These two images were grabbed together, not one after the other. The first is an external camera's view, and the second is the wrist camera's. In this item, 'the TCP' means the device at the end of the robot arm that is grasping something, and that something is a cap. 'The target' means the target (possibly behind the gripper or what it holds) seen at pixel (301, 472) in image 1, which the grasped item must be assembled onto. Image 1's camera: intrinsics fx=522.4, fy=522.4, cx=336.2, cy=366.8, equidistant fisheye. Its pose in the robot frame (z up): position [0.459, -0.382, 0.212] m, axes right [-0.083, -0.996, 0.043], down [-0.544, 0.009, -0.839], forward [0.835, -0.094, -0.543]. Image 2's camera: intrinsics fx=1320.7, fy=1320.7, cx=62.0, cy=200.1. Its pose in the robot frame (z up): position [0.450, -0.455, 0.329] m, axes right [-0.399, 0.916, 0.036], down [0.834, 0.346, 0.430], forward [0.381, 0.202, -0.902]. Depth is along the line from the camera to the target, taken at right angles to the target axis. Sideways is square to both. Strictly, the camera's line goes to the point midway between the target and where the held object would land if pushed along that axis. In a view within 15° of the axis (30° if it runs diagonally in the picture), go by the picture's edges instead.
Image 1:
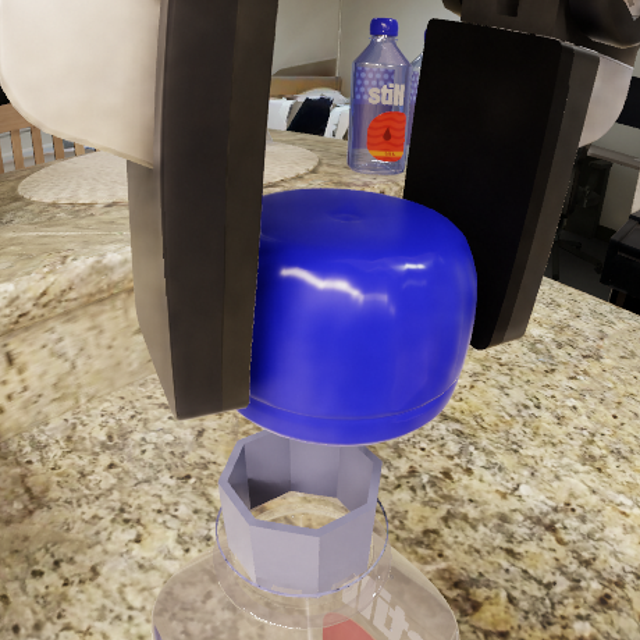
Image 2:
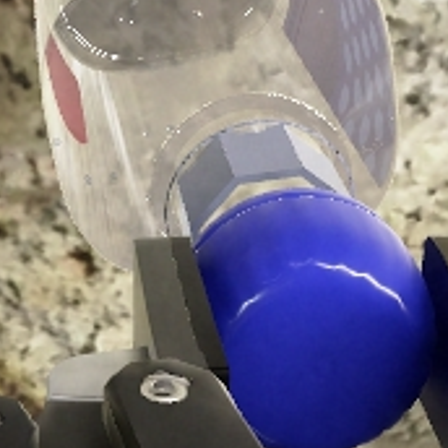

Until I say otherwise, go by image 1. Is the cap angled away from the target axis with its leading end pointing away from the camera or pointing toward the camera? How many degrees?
Away, 1°
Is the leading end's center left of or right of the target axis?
Right
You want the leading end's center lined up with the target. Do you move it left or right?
Left
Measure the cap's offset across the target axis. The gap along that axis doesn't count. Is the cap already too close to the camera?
Yes
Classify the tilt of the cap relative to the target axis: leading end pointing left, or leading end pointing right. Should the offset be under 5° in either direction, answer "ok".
ok
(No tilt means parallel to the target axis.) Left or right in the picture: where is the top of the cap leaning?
Right
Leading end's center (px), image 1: (333, 369)
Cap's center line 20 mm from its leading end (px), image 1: (346, 219)
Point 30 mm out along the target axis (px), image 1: (303, 299)
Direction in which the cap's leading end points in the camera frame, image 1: [-0.07, 0.82, 0.56]
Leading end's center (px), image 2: (289, 289)
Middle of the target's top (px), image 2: (274, 246)
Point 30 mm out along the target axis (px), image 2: (316, 352)
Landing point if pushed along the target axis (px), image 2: (261, 218)
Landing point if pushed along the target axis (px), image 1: (328, 487)
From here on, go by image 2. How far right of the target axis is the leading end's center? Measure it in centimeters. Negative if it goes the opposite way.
-0.02
